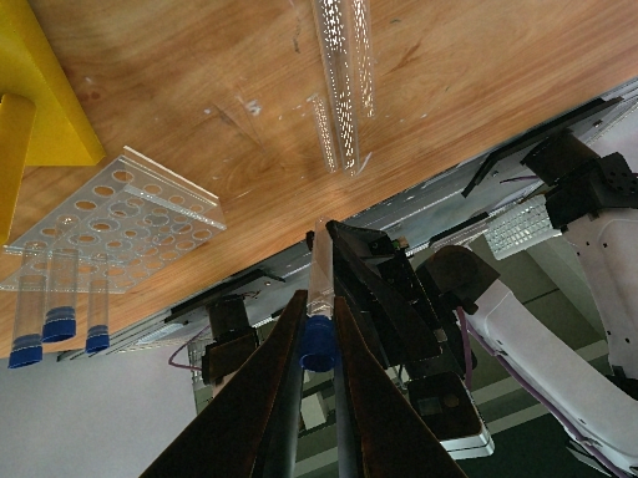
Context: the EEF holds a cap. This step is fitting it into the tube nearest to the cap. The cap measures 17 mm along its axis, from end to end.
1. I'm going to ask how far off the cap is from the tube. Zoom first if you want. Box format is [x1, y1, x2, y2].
[270, 280, 400, 410]
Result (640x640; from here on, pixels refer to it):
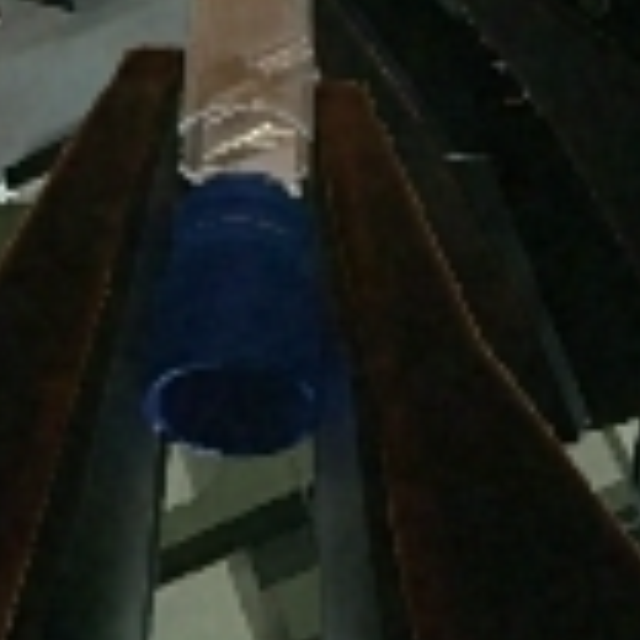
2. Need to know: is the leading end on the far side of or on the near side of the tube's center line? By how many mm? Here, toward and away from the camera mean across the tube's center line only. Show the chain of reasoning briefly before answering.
Leading end at (242, 206), tube at (243, 151)
Gap along the axis ≈ 3.9 mm
Pushed straight in, it lands at (244, 166)
Its miss has a component of 15.3 px to the far side
Scale that way ≈ 7.37 px/mm
Offset = 15.3 / 7.37 = 2.1 mm
=> Far side, 2.1 mm
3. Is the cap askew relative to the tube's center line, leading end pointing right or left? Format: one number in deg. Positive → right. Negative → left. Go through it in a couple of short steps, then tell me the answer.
Leading end at (242, 206)
10 mm back along its center line: (237, 320)
If it were straight, that would be at (237, 323)
The difference has a component of 0.1 px left
At about 13.29 px/mm, that's 0.1 / 13.29 = 0.0 mm
Its back end leans asin(0.0 / 10) = 0° that way
=> 0
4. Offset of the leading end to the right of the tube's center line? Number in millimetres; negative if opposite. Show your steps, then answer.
Leading end at (242, 206), tube at (243, 151)
Gap along the axis ≈ 3.9 mm
Pushed straight in, it lands at (244, 166)
Its miss has a component of 1.5 px right
Scale that way ≈ 11.7 px/mm
Offset = 1.5 / 11.7 = 0.1 mm
=> 0.1
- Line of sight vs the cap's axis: 53 degrees
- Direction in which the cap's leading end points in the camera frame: [0.04, -0.53, 0.85]
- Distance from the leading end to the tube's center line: 2.1 mm
